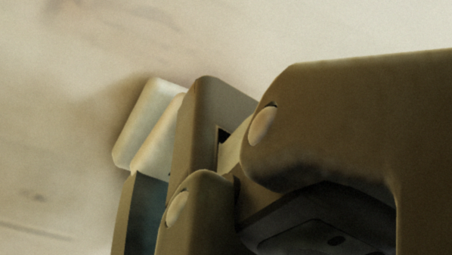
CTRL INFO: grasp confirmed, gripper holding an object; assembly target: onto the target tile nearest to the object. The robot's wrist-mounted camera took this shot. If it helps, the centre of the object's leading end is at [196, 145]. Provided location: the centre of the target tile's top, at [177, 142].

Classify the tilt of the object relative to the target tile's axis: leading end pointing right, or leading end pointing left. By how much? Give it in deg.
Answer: 3.7° right
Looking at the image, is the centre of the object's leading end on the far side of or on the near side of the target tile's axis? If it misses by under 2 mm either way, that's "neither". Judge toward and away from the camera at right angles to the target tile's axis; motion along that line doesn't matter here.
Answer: Near side
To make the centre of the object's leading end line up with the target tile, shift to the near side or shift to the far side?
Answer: Far side
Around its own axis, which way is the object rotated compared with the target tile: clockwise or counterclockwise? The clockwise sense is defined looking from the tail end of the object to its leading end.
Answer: Clockwise
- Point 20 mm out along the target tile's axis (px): [199, 201]
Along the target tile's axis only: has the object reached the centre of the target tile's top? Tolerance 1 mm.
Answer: No
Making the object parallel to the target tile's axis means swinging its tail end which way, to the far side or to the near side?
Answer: Near side
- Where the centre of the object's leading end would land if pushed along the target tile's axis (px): [188, 125]
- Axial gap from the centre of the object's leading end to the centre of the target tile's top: 0.0075 m
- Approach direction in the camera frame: [-0.28, -0.54, 0.79]
